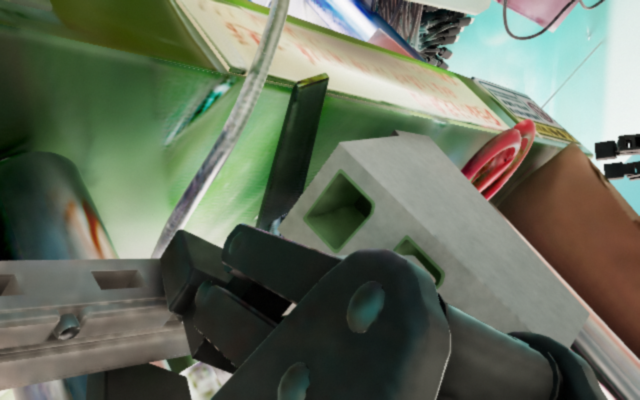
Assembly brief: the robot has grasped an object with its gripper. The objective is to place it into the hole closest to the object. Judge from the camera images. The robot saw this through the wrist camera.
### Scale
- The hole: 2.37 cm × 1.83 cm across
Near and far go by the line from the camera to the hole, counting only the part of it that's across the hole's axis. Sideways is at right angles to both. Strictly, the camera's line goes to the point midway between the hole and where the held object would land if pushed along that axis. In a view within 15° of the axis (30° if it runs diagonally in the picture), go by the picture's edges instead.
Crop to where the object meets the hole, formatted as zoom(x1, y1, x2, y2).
zoom(320, 210, 500, 390)
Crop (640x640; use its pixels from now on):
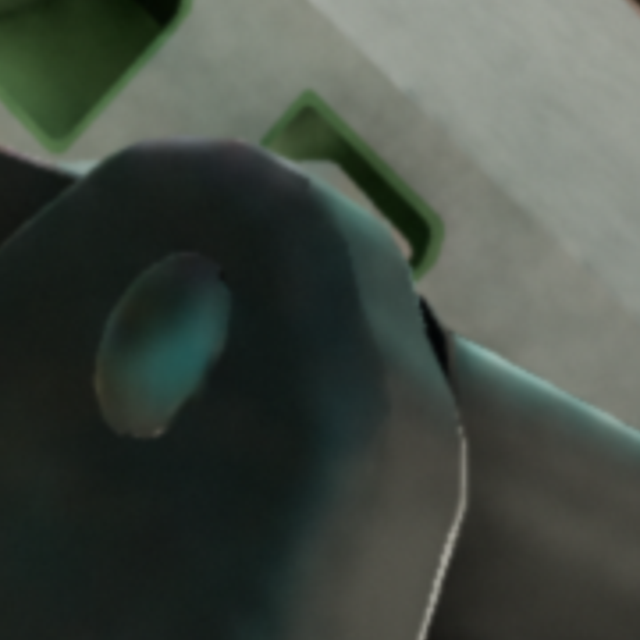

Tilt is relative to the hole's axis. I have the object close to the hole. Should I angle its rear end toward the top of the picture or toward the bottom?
Bottom

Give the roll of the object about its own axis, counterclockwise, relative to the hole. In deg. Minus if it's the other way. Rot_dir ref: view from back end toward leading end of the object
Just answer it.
1

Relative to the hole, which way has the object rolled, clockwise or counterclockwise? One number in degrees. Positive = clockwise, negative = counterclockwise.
-1

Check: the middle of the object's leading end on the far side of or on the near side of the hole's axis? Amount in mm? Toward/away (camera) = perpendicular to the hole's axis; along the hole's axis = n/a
4.9 mm to the near side

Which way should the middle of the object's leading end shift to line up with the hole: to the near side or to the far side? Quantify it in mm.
4.9 mm to the far side
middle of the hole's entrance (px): (300, 251)
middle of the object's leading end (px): (315, 270)
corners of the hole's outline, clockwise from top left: (307, 101), (444, 238), (294, 398), (167, 263)
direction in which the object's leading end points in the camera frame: [0.56, 0.06, 0.83]
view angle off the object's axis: 26°
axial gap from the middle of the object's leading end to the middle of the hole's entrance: 8.6 mm
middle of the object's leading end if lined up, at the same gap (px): (263, 272)
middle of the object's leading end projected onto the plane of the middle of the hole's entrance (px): (351, 248)
